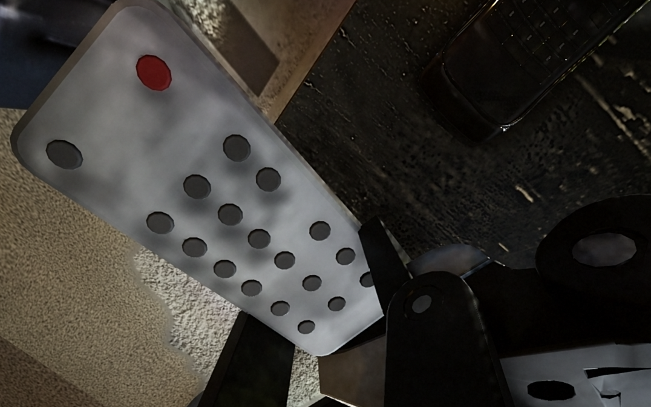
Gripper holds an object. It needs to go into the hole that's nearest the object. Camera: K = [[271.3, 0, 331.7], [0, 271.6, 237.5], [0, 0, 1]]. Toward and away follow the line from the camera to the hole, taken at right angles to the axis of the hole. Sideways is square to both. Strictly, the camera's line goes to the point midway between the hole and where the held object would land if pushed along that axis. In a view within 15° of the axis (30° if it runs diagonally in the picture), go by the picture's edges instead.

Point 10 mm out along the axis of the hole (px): (366, 313)

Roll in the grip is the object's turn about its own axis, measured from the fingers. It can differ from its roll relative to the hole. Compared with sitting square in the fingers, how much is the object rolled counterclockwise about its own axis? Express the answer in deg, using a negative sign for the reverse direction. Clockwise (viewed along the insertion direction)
6
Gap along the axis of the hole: 21.4 mm
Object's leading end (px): (364, 319)

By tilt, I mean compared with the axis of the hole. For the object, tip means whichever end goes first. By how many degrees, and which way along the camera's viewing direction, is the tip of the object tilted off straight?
9° toward the camera

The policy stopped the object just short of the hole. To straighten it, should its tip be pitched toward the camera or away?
Its tip should be pitched away from the camera.

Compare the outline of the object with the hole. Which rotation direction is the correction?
Clockwise

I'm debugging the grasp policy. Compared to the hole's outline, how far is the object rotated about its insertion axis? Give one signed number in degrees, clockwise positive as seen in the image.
-11°
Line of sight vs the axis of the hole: 35°
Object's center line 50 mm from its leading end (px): (262, 232)
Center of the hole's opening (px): (377, 323)
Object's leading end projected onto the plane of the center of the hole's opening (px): (388, 341)

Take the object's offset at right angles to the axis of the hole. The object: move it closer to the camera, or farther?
Farther
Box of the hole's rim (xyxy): [334, 294, 425, 349]
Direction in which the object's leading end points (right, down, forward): [0.62, 0.63, 0.47]
